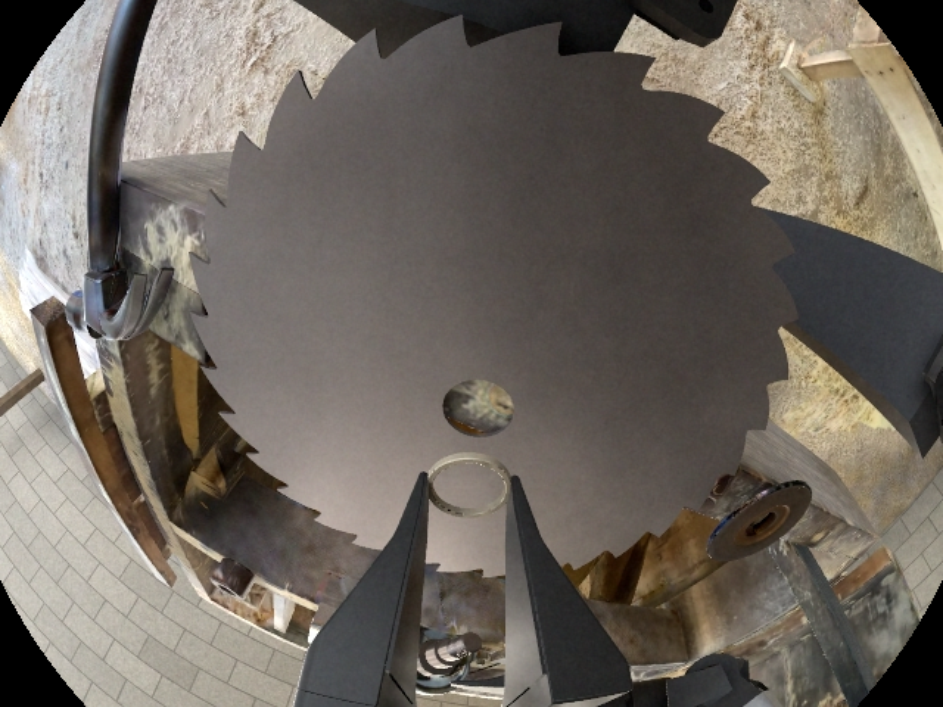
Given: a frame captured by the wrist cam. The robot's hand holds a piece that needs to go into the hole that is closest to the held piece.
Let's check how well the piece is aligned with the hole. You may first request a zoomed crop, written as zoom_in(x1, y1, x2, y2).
zoom_in(350, 340, 570, 560)
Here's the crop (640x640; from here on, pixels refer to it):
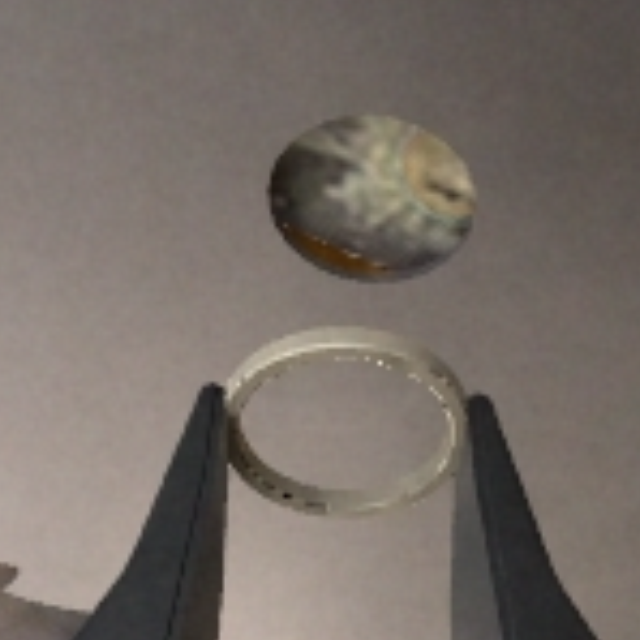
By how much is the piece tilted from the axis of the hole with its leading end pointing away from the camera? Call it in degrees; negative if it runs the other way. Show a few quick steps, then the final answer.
Leading end at x=344, y=420
10 mm back along its center line: x=343, y=479
If it were straight, that would be at x=335, y=483
The difference has a component of 4.5 px closer to the camera
At about 5.16 px/mm, that's 4.5 / 5.16 = 0.9 mm
Its back end leans asin(0.9 / 10) = 5° that way, so its leading end points farther from the camera
Answer: 5
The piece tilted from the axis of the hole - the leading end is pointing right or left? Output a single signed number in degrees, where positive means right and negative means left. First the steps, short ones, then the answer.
Leading end at x=344, y=420
10 mm back along its center line: x=343, y=479
If it were straight, that would be at x=335, y=483
The difference has a component of 7.9 px right
At about 8.7 px/mm, that's 7.9 / 8.7 = 0.9 mm
Its back end leans asin(0.9 / 10) = 5° that way, so its leading end points left
Answer: -5
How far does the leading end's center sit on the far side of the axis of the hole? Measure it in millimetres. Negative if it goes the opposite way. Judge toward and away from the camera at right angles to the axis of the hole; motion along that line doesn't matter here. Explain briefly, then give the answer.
Leading end at x=344, y=420, hole at x=371, y=203
Gap along the axis ≈ 36.5 mm
Pushed straight in, it lands at x=371, y=237
Its miss has a component of 33.1 px farther from the camera
Scale that way ≈ 5.32 px/mm
Offset = 33.1 / 5.32 = 6.2 mm
Answer: 6.2
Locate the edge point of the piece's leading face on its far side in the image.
x=333, y=500
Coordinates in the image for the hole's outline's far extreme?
x=360, y=282
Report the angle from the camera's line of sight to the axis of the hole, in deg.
37°
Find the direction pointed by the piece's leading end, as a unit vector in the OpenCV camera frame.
[0.00, -0.40, 0.92]
